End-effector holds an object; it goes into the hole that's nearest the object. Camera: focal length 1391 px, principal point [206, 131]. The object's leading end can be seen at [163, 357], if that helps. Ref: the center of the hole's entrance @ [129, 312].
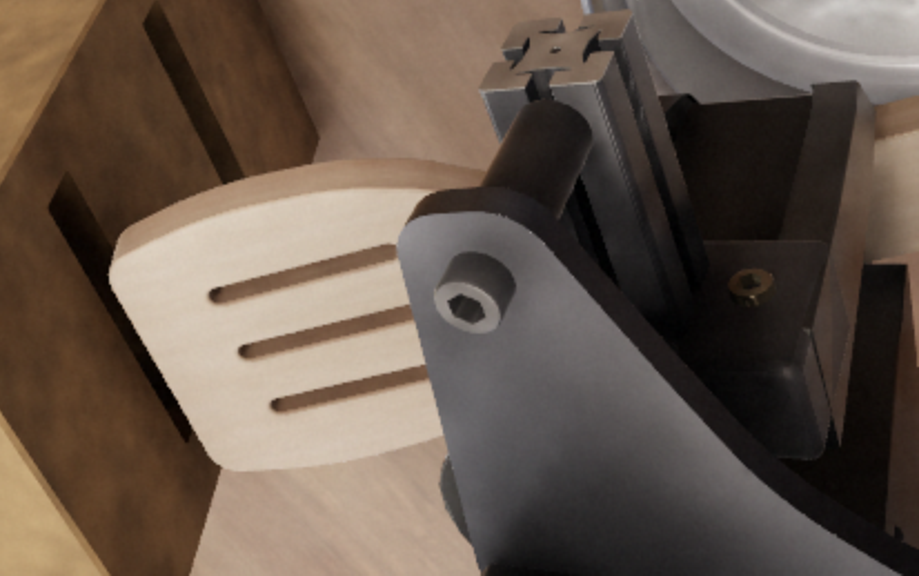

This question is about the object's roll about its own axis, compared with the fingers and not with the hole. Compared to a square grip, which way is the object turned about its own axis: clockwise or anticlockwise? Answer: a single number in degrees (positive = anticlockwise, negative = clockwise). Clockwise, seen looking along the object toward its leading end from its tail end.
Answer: 1

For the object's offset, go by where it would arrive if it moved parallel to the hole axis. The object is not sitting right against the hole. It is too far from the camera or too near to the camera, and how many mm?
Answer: Too near to the camera, by 2 mm.

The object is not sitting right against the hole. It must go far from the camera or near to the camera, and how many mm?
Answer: Far from the camera, by 2 mm.

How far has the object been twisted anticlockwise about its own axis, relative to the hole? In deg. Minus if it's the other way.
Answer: -1

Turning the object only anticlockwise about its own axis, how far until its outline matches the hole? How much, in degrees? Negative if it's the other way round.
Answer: 1

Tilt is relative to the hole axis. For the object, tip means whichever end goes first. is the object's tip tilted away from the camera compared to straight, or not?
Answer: no
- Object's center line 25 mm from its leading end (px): [344, 313]
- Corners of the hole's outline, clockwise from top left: [67, 168], [200, 403], [186, 445], [46, 208]
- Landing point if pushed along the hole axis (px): [129, 362]
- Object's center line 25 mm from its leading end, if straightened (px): [341, 332]
